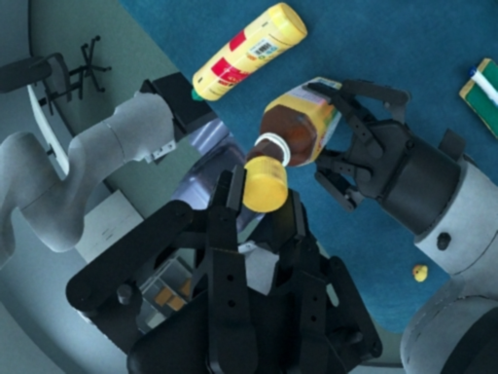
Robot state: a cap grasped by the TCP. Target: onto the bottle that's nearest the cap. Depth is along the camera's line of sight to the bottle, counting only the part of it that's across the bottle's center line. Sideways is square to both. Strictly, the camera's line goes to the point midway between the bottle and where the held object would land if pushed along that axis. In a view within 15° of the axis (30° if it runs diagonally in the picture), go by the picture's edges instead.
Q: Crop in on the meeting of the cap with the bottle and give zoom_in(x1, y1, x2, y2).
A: zoom_in(220, 110, 340, 230)
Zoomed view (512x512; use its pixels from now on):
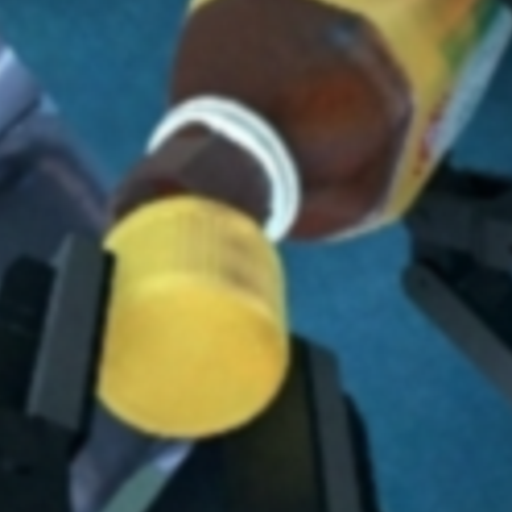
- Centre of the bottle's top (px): (168, 232)
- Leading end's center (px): (185, 281)
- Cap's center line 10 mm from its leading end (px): (183, 322)
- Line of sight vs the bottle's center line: 43°
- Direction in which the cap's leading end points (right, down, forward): [0.07, -0.63, 0.78]
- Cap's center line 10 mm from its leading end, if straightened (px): (152, 317)
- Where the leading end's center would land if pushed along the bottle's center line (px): (220, 241)

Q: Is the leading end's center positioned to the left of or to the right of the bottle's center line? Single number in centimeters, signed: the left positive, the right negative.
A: -0.72

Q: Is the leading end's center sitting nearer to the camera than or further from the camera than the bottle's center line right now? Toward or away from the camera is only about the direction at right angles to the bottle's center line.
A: Nearer

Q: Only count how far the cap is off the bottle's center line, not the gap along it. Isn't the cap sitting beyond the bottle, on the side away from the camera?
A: No

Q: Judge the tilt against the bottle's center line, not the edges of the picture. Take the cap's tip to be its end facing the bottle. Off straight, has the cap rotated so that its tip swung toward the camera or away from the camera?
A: Away from the camera

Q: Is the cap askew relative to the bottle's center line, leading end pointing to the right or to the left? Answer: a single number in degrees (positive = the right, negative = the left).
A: -21

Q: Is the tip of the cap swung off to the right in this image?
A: No.
